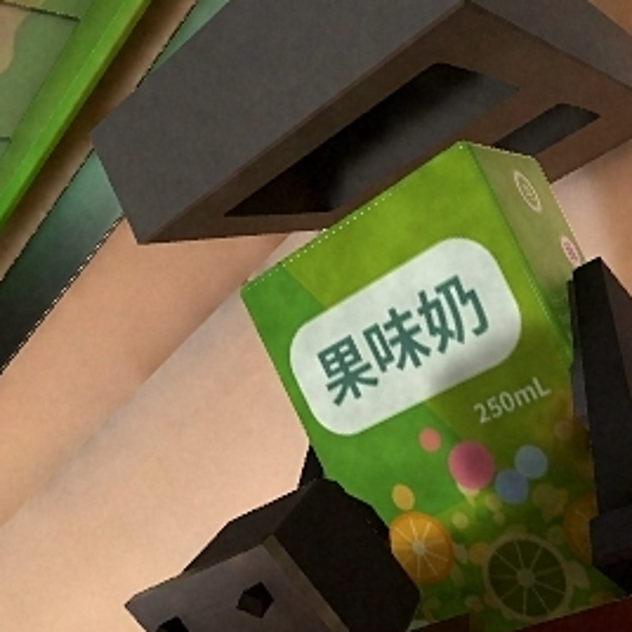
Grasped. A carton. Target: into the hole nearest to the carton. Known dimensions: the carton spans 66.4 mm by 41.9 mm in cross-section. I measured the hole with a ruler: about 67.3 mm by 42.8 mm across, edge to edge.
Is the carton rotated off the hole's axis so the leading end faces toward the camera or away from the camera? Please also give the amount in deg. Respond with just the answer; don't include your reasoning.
Away, 1.9°

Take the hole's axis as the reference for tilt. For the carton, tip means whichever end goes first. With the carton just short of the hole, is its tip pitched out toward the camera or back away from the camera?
Back away from the camera

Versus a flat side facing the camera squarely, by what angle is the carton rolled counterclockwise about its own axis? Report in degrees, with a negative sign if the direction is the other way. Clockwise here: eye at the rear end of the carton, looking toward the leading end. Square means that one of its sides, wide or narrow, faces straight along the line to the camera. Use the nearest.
27.7

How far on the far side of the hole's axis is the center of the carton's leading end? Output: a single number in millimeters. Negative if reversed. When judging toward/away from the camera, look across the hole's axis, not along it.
-5

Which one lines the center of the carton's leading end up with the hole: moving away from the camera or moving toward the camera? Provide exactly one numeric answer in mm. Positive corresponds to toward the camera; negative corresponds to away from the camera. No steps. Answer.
-5

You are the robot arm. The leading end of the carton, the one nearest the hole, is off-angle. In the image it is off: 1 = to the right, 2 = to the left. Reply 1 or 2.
2

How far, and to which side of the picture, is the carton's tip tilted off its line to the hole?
1.5° to the left

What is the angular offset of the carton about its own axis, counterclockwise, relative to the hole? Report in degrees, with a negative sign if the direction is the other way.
-2.8

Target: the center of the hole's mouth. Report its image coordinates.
[374, 151]

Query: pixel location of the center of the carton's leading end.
[389, 219]

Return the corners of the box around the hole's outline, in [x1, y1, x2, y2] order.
[218, 59, 523, 217]

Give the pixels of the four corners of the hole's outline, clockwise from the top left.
[218, 217], [439, 59], [523, 87], [331, 212]

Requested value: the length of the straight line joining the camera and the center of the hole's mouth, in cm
17.6 cm

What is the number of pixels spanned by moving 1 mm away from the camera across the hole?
1.3

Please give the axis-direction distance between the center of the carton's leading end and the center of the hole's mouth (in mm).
17 mm

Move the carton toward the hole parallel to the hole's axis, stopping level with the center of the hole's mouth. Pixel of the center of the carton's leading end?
[358, 152]
